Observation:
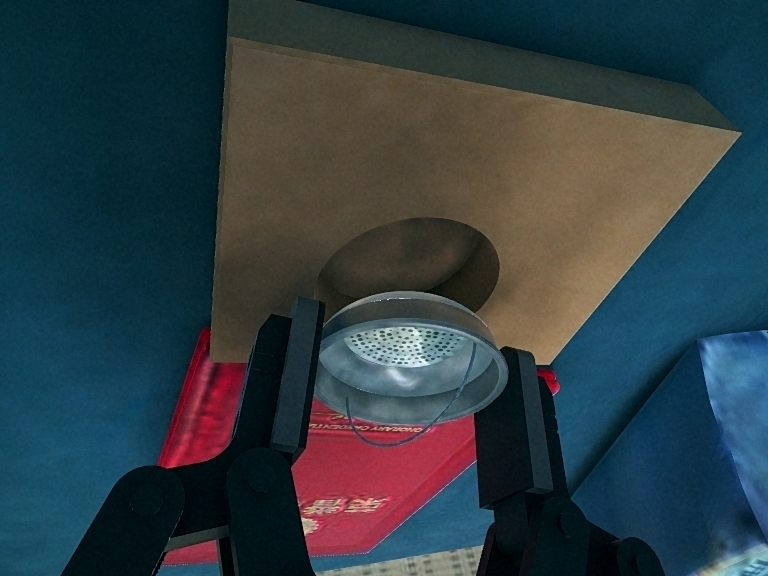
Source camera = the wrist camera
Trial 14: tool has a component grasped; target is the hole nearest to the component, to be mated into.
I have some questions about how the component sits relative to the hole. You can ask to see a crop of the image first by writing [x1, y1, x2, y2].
[210, 206, 580, 576]
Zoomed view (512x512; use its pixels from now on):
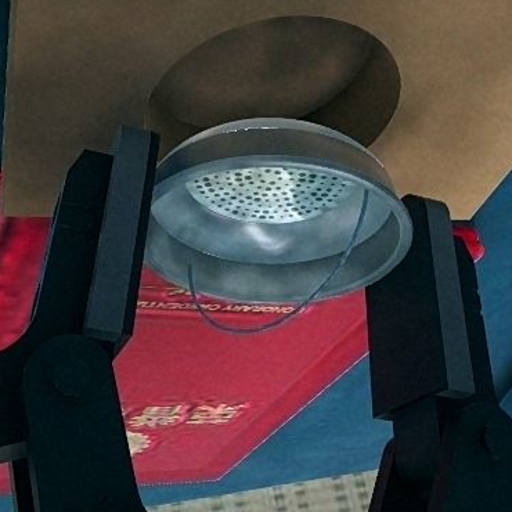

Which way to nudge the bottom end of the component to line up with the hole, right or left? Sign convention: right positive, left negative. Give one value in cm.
0.4

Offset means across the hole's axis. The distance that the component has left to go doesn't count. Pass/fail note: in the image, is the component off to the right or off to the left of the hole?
Off to the left

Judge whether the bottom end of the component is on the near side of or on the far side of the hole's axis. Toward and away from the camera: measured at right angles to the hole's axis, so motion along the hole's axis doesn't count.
Far side

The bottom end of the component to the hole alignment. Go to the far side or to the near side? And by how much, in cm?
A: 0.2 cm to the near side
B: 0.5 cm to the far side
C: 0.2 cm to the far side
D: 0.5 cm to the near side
D

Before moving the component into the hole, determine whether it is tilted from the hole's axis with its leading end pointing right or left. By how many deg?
Right, 11.3°

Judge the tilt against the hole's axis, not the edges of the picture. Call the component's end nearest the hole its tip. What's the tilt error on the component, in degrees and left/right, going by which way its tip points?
11.3° right
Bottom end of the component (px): [269, 175]
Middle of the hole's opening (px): [274, 115]
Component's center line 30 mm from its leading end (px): [270, 320]
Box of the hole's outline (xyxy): [144, 16, 399, 192]
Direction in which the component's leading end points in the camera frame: [0.02, -0.77, 0.64]
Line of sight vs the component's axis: 54.9°
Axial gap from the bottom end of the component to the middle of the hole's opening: 1.1 cm
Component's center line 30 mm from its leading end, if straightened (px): [304, 316]
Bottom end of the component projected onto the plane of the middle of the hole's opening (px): [259, 134]
